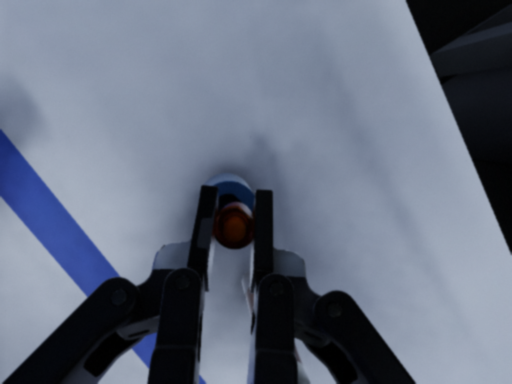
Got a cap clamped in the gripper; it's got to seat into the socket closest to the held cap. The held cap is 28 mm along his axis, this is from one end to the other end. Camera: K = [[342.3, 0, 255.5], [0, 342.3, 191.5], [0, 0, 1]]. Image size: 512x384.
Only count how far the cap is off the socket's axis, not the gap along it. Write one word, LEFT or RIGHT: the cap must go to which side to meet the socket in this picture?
LEFT
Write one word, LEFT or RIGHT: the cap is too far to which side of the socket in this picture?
RIGHT
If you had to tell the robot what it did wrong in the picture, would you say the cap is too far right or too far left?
I'd say it's too far right.
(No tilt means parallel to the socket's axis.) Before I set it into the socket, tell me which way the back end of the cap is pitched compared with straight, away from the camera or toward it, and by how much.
Toward the camera by 6°
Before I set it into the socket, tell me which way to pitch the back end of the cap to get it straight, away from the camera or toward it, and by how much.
Away from the camera by 6°
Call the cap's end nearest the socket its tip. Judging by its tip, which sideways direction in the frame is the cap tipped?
Right
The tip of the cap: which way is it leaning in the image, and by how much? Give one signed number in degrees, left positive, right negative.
-5°
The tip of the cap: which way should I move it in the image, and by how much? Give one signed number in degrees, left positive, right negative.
5°
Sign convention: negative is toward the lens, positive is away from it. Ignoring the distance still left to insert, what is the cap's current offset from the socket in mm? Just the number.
-2.1
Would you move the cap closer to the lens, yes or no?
No
